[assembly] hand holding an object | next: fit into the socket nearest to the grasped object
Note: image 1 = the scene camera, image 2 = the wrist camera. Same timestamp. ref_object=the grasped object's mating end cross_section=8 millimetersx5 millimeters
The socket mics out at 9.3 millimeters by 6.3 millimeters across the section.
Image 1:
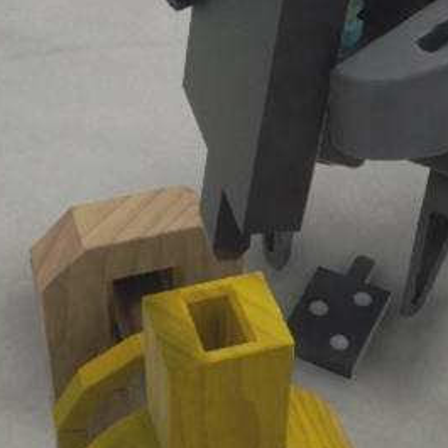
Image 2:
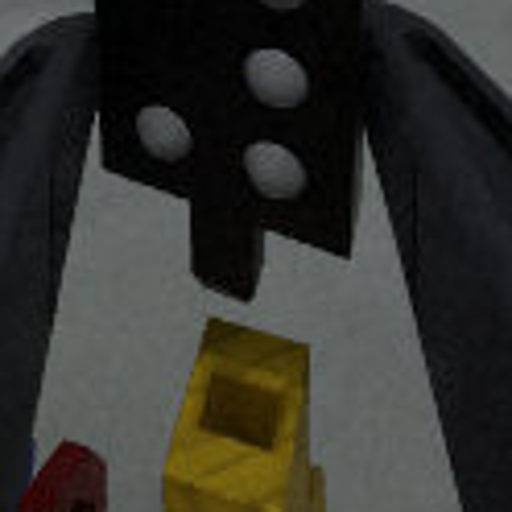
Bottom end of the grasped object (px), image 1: (221, 246)
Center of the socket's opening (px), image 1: (216, 318)
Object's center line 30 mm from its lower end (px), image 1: (253, 49)
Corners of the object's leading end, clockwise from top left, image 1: (200, 229), (229, 227), (243, 263), (213, 265)
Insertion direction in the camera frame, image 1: [0.05, 0.77, 0.64]
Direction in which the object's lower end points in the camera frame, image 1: [-0.07, 0.81, 0.58]
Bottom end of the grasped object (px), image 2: (228, 283)
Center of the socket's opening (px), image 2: (241, 402)
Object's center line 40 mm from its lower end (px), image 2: (228, 4)
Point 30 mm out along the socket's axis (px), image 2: (240, 178)
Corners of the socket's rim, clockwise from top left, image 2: (210, 359), (287, 384), (274, 449), (193, 422)
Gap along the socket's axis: 15.8 mm
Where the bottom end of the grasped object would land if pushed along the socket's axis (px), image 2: (228, 399)
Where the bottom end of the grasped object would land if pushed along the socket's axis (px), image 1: (220, 326)
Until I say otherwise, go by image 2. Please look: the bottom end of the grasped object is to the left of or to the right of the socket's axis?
Left
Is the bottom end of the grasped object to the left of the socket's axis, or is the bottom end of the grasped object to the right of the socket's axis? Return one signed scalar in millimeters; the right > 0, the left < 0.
-1.5
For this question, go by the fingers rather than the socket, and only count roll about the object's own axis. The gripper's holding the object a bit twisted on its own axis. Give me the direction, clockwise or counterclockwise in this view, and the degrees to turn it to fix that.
Counterclockwise, 21°
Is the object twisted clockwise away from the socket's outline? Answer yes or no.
Yes
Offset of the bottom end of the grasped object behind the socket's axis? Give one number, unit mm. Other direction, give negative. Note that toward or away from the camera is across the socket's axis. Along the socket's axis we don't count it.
0.4
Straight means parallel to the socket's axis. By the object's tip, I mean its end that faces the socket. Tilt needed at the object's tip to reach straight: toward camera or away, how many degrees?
Toward, 8°
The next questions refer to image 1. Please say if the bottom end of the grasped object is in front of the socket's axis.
Yes
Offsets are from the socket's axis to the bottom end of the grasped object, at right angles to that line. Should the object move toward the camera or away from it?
away
